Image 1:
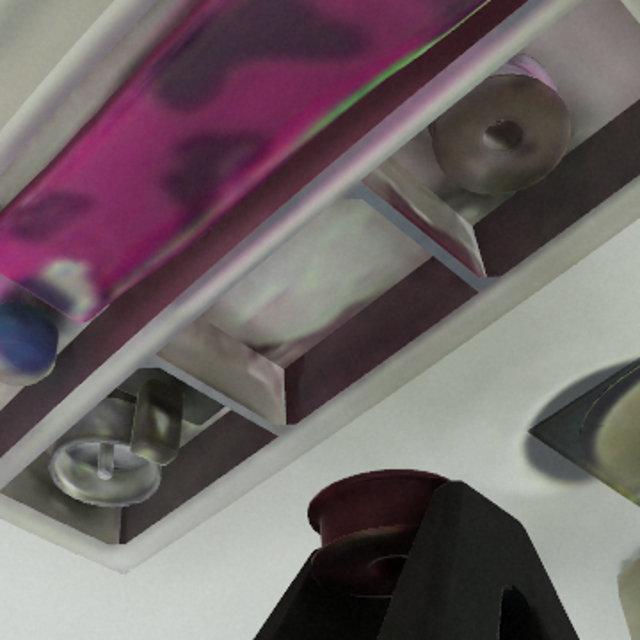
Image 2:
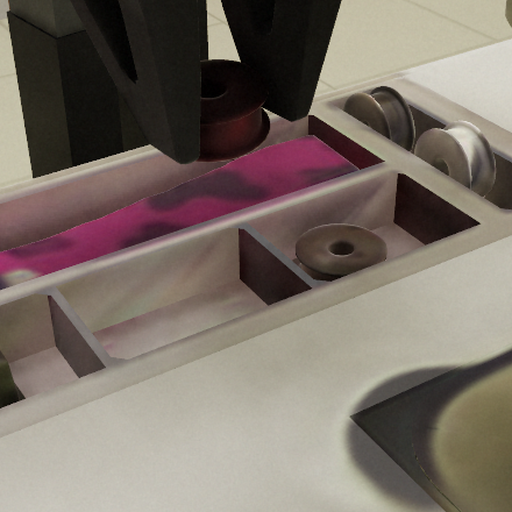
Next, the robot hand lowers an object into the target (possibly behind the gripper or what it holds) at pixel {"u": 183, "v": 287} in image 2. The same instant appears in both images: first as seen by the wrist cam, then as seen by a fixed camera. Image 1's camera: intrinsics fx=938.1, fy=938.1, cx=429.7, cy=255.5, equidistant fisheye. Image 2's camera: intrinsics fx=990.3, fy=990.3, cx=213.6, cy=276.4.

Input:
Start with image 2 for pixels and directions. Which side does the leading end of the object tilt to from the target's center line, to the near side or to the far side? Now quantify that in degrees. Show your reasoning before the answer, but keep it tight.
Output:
If it were straight, the object would be seen about 63° from end-on
It's seen about 57° from end-on
Its back end leans 63 - 57 = 6° to the near side, so its leading end points to the far side
Answer: Far side, 6 deg
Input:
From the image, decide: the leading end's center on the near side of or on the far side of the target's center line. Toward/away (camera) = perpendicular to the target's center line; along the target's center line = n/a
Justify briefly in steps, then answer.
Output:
Image 2: leading end at [213, 129], target at [183, 287]
Image 1: leading end at [386, 508], target at [313, 324]
Let g be the gap along the axis, d the offset away from image 2's camera, and s the offset to the right in image 2
s ≈ 7.4 mm
In image 2 it looks 28.4 mm out along the axis: 0.81 g + 0.59 d - 0.01 s = 28.4
In image 1 it looks 24.7 mm out along the axis: 0.69 g - 0.69 d - 0.19 s = 24.7
Solving: g = 36.3 mm, d = -1.6 mm
Answer: Near side
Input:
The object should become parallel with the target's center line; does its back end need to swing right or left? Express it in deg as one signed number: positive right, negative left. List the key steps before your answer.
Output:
Leading end at [213, 129]
10 mm back along its center line: [209, 81]
If it were straight, that would be at [211, 78]
The difference has a component of 2.6 px left
At about 5.69 px/mm, that's 2.6 / 5.69 = 0.5 mm
Its back end leans asin(0.5 / 10) = 3° that way, so its leading end points right
Answer: 3
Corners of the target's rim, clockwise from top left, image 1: [154, 354], [350, 188], [479, 292], [286, 431]
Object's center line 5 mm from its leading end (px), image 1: [390, 542]
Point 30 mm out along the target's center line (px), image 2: [174, 157]
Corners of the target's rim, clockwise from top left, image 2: [55, 286], [238, 223], [313, 288], [115, 364]
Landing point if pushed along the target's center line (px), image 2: [219, 289]
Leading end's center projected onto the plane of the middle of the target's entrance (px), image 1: [361, 318]
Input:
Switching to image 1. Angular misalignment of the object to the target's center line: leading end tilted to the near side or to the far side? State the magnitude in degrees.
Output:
Near side, 7 deg
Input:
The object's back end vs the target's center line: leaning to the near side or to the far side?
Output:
Far side
